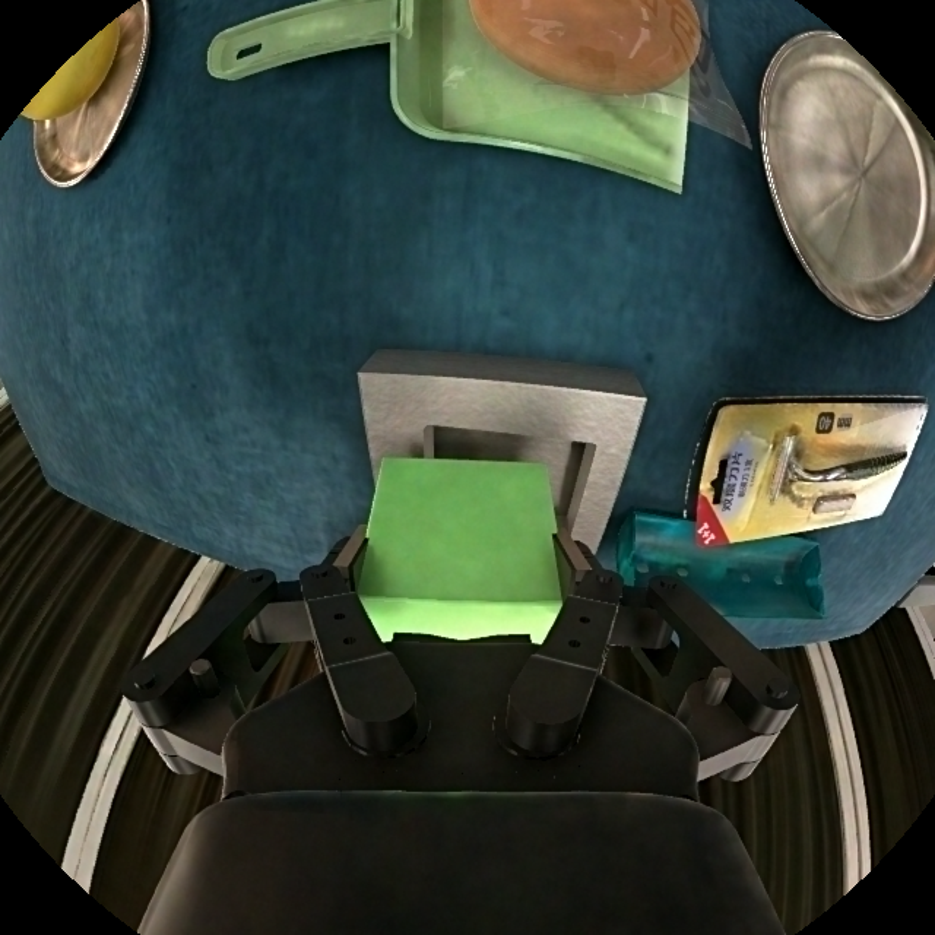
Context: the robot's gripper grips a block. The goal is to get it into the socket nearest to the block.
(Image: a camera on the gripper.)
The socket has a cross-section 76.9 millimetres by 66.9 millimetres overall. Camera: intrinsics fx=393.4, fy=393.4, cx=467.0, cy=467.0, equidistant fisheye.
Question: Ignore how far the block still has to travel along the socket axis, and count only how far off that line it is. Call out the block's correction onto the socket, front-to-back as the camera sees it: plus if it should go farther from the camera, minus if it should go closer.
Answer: -6.6 mm
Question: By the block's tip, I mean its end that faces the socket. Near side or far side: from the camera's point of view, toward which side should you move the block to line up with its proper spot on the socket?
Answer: Near side
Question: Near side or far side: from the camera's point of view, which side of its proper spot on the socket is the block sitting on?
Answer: Far side
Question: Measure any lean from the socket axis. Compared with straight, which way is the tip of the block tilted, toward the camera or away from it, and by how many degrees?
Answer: Toward the camera, 5°
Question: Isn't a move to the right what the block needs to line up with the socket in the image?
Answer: Yes
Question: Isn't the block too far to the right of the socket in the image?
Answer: No
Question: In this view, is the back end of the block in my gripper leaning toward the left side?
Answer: No
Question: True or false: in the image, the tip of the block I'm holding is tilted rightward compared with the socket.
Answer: False
